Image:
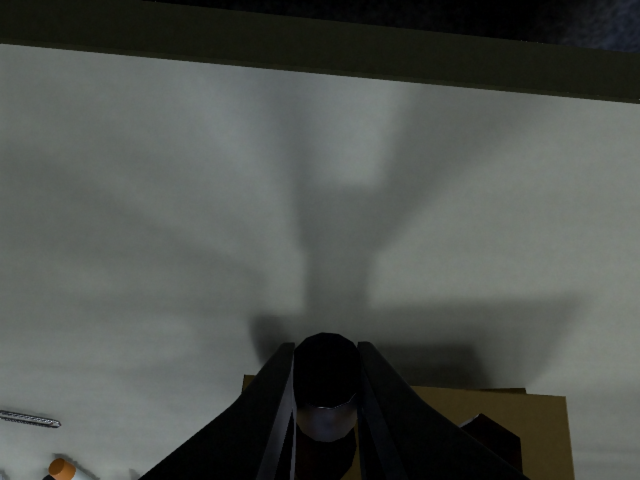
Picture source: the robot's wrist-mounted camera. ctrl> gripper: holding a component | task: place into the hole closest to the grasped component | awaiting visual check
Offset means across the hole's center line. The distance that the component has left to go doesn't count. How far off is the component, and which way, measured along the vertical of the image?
9 mm toward the top

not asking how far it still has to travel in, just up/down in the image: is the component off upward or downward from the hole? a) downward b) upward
b

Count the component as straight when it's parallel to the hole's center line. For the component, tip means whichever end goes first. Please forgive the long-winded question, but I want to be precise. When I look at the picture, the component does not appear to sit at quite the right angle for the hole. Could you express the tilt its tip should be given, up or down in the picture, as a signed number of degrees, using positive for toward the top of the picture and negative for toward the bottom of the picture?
+2°

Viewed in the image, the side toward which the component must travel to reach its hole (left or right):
Left

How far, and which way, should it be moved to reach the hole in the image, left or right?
3 mm left

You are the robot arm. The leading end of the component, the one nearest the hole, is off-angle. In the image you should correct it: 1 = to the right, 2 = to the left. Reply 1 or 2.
1
